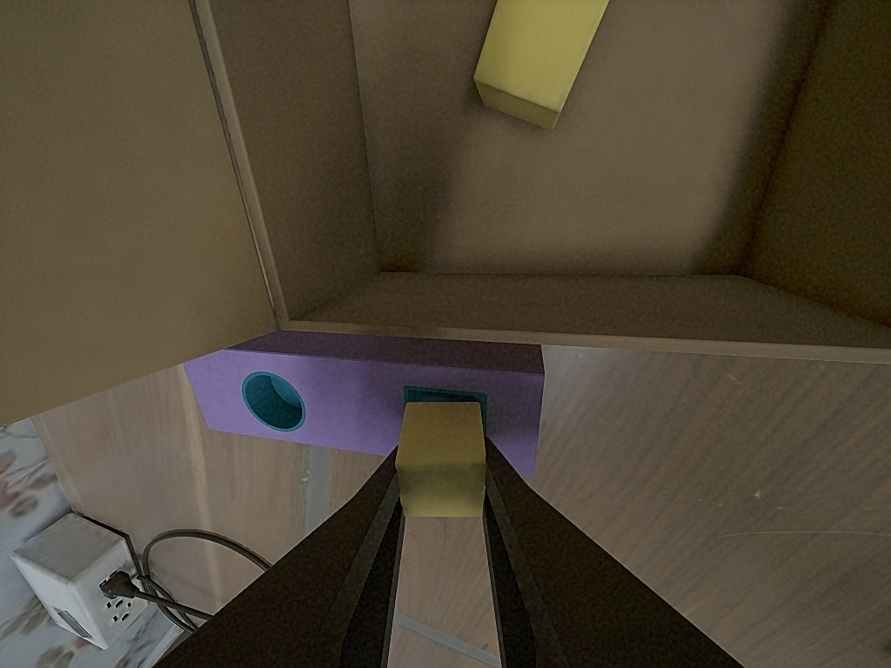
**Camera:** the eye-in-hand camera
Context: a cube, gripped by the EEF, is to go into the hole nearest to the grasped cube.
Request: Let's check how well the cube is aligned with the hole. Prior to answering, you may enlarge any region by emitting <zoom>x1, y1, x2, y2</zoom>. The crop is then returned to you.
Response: <zoom>370, 360, 530, 520</zoom>
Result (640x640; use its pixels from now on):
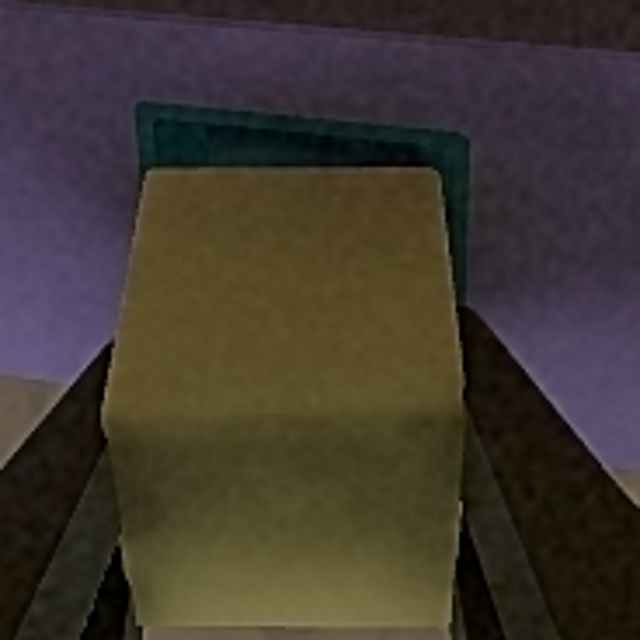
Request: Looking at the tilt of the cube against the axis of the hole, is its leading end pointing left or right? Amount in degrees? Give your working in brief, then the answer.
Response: Leading end at [295, 270]
20 mm back along its center line: [289, 463]
If it were straight, that would be at [237, 440]
The difference has a component of 57.6 px right
At about 12.93 px/mm, that's 57.6 / 12.93 = 4.5 mm
Its back end leans asin(4.5 / 20) = 13° that way, so its leading end points left
Final answer: 13 degrees left
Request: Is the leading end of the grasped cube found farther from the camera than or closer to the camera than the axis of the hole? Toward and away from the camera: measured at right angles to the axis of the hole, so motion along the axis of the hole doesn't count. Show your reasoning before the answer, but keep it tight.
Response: Leading end at [295, 270], hole at [302, 255]
Gap along the axis ≈ 4.8 mm
Pushed straight in, it lands at [306, 237]
Its miss has a component of 18.5 px closer to the camera
Scale that way ≈ 8.14 px/mm
Offset = 18.5 / 8.14 = 2.3 mm
Final answer: Closer
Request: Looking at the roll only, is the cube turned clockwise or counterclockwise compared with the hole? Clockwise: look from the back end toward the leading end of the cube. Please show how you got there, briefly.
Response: Across its leading end, its midline runs from [156, 270] to [434, 270]
Matched to the hole, that would run from [156, 273] to [434, 267]
So it's rolled about 2° clockwise
Final answer: Clockwise
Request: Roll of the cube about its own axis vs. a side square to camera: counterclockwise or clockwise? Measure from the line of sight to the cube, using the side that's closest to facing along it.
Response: Counterclockwise
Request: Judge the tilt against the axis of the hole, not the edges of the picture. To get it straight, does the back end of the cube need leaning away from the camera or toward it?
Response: Toward the camera
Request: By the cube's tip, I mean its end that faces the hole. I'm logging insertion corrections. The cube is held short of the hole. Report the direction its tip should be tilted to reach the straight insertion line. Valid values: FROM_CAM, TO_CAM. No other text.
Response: FROM_CAM
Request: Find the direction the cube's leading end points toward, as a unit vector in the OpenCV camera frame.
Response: [0.02, -0.49, 0.87]
